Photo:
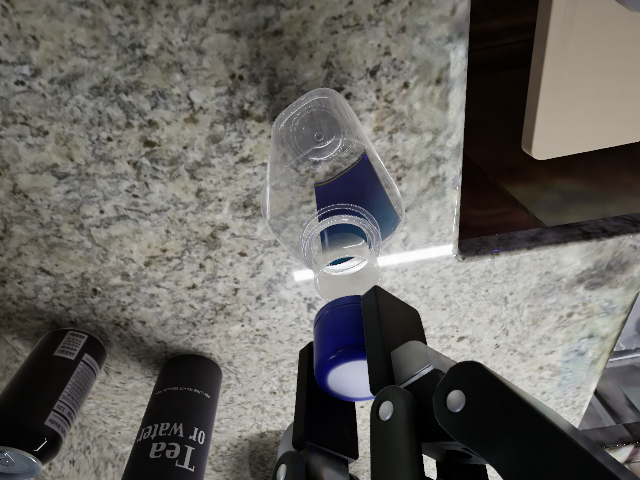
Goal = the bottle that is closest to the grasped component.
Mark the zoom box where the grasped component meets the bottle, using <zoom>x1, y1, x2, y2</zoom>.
<zoom>260, 250, 460, 450</zoom>
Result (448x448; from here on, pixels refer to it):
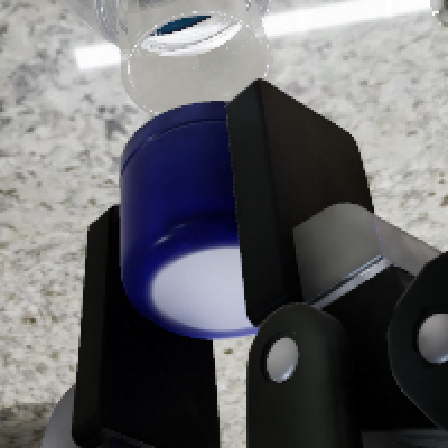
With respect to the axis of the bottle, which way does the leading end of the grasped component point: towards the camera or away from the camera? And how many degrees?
Towards, 1°
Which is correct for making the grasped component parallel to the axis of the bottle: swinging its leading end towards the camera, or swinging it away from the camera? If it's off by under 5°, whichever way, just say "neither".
neither
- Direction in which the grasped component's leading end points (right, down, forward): [-0.01, -0.58, 0.82]
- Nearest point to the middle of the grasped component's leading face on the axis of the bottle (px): (203, 102)
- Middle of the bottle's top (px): (196, 68)
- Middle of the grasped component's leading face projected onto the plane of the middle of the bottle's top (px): (204, 130)
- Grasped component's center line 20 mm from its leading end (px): (222, 271)
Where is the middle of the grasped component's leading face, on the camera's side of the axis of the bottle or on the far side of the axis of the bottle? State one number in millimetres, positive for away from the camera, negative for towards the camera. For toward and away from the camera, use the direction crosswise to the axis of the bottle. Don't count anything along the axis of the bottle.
15
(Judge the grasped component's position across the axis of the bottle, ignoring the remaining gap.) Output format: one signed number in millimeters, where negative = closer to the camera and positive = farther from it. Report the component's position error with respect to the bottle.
15
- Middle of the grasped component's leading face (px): (211, 166)
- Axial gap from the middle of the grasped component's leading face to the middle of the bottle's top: 8 mm
